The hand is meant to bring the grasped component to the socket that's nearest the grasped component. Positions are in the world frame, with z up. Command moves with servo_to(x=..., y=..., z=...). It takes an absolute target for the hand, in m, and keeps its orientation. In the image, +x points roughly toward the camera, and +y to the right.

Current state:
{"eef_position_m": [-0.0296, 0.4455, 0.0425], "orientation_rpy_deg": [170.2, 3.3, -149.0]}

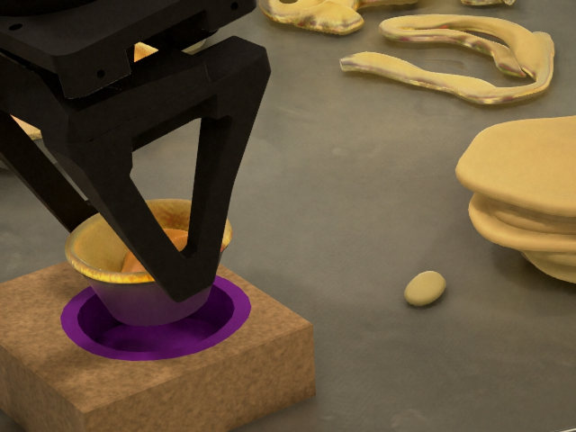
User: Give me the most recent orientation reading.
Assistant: [170.2, 3.3, -149.0]

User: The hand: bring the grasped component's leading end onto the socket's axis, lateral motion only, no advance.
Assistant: servo_to(x=-0.0293, y=0.4441, z=0.0425)

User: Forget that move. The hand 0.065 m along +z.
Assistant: servo_to(x=-0.0296, y=0.4455, z=0.1075)
